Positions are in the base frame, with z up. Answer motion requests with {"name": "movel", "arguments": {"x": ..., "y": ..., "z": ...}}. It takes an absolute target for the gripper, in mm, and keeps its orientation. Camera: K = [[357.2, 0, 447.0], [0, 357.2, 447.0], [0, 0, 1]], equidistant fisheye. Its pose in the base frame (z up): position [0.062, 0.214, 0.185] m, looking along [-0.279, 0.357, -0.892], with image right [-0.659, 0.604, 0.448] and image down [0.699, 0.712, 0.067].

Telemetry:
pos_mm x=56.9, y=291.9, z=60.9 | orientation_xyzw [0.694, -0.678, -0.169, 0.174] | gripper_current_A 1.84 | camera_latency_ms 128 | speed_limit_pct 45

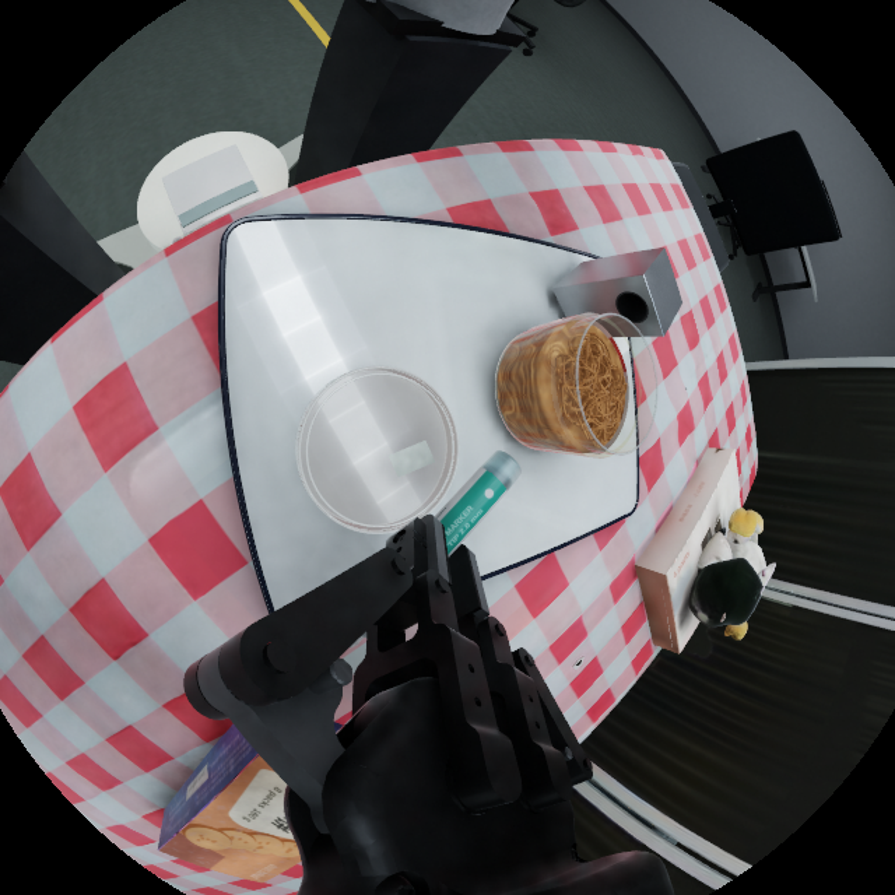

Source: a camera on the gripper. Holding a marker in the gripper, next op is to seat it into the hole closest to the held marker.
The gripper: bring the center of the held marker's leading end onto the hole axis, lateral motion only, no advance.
{"name": "movel", "arguments": {"x": 56.9, "y": 288.2, "z": 67.2}}
